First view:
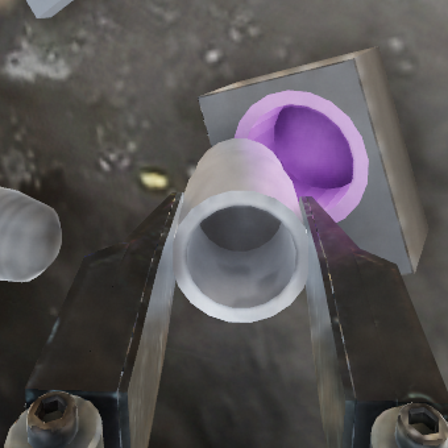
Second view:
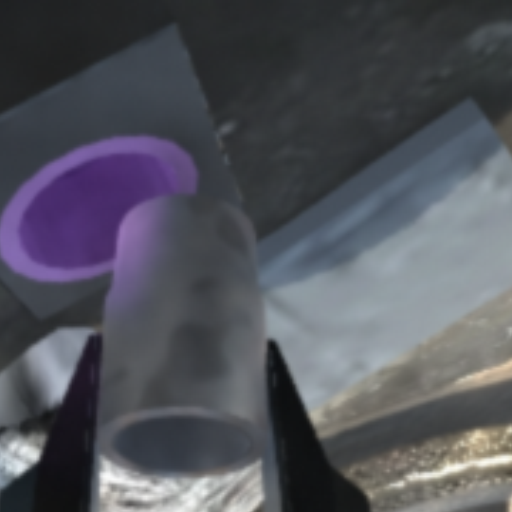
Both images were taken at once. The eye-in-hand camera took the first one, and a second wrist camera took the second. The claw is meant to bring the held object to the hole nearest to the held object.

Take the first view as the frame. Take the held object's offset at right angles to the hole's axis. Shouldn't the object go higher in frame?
Yes
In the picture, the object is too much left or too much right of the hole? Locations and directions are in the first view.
Too much left
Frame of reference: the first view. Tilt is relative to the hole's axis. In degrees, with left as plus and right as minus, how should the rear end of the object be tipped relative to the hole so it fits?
+25°
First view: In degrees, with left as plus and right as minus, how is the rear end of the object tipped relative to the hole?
-25°
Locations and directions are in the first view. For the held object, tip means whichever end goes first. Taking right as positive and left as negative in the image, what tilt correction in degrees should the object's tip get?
25°
